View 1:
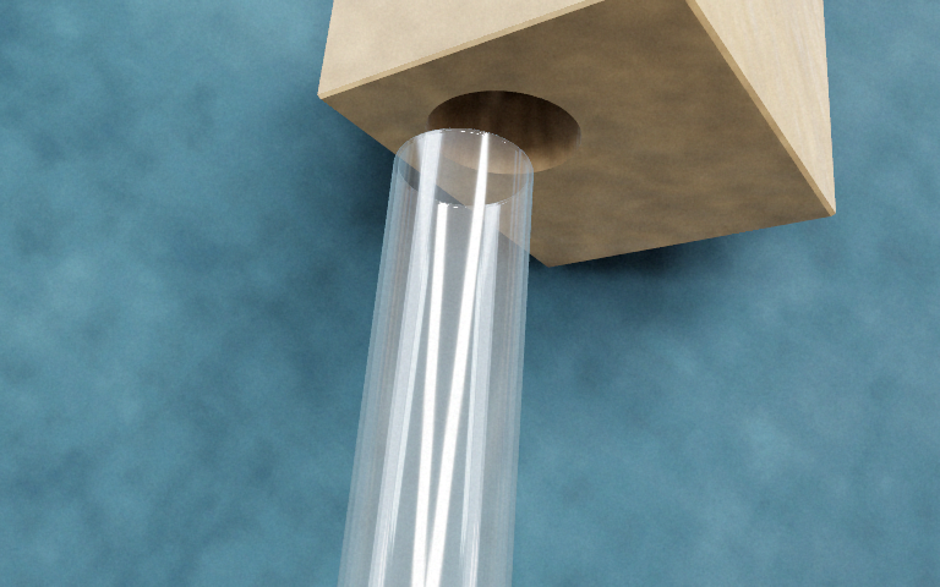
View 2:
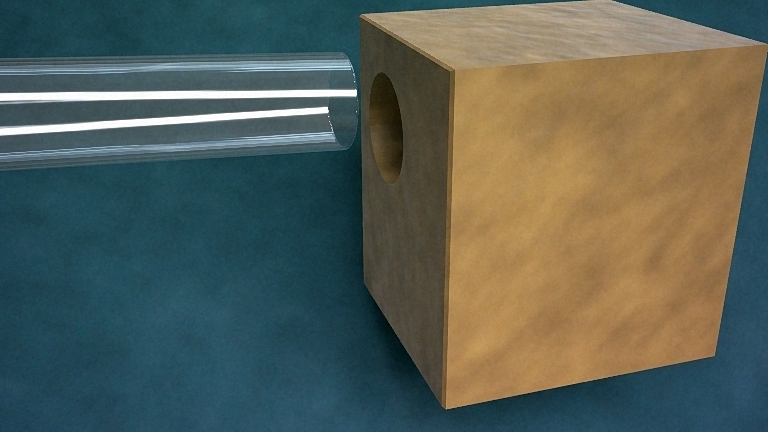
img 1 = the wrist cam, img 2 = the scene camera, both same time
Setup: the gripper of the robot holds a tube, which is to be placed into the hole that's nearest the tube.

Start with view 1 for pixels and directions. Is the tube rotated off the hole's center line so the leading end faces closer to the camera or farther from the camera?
Farther

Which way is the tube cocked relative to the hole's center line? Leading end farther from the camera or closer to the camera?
Farther
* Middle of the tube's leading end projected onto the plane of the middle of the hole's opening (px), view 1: (468, 118)
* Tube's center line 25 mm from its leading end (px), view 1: (448, 328)
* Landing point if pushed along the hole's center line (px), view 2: (382, 97)

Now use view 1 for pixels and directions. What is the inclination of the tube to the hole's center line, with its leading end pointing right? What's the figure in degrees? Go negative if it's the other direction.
-1
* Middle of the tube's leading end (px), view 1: (463, 169)
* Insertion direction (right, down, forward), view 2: [0.95, -0.12, 0.27]
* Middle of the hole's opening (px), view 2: (385, 128)
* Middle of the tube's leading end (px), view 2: (342, 101)
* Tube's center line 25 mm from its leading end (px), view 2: (220, 106)
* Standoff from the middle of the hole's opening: 8.4 mm

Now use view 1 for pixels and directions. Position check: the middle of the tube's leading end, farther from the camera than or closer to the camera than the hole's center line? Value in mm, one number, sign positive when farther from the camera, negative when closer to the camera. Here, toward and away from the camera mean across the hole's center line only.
-3.8
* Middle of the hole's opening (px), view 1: (503, 135)
